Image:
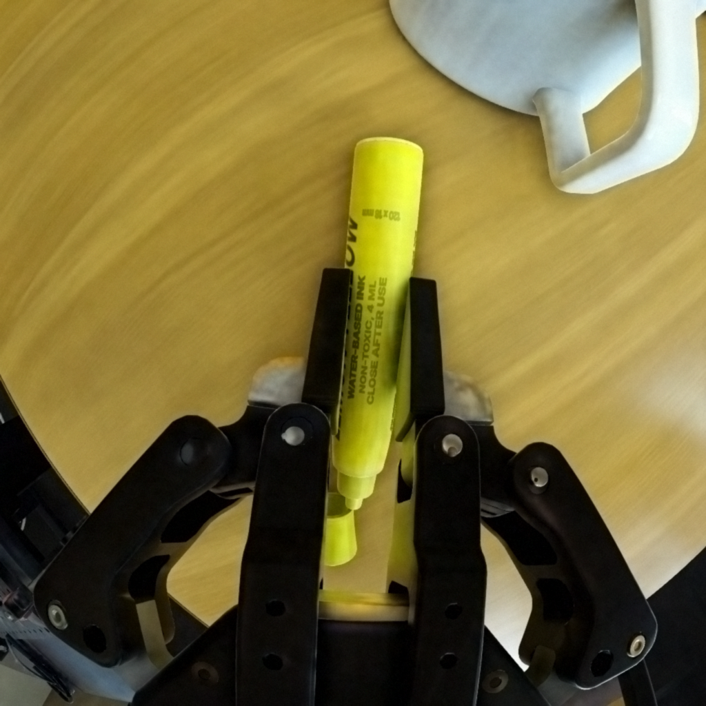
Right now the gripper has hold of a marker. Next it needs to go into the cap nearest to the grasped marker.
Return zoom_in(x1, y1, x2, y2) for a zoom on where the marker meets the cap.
zoom_in(290, 410, 430, 550)
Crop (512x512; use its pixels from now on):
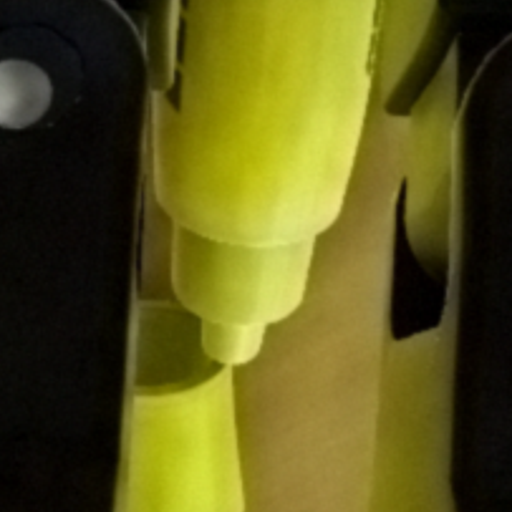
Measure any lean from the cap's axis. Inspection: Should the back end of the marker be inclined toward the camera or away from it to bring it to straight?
The back end should be inclined 2° away from the camera.
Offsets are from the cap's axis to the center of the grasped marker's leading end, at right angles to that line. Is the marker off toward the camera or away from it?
toward
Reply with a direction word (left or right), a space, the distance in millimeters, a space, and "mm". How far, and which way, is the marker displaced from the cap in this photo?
right 7.4 mm
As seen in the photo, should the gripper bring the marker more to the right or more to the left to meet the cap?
It should bring it more to the left.
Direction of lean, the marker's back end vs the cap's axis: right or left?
right
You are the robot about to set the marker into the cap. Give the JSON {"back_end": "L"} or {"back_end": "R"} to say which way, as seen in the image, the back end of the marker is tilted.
{"back_end": "R"}
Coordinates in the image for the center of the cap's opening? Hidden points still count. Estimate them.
(149, 344)
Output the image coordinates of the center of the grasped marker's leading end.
(228, 362)
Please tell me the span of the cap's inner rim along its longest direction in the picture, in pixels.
134 px
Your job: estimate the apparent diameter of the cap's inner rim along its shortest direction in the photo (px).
79 px
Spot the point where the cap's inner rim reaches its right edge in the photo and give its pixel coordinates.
(217, 345)
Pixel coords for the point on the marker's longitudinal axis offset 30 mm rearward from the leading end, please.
(260, 84)
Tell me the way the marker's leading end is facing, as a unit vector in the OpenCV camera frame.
[-0.09, 0.96, 0.26]
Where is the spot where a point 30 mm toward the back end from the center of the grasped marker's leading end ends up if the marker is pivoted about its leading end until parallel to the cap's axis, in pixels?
(233, 76)
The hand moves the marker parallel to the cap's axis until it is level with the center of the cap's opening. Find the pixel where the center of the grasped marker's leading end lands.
(228, 367)
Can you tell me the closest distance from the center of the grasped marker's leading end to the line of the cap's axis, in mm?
8.2 mm
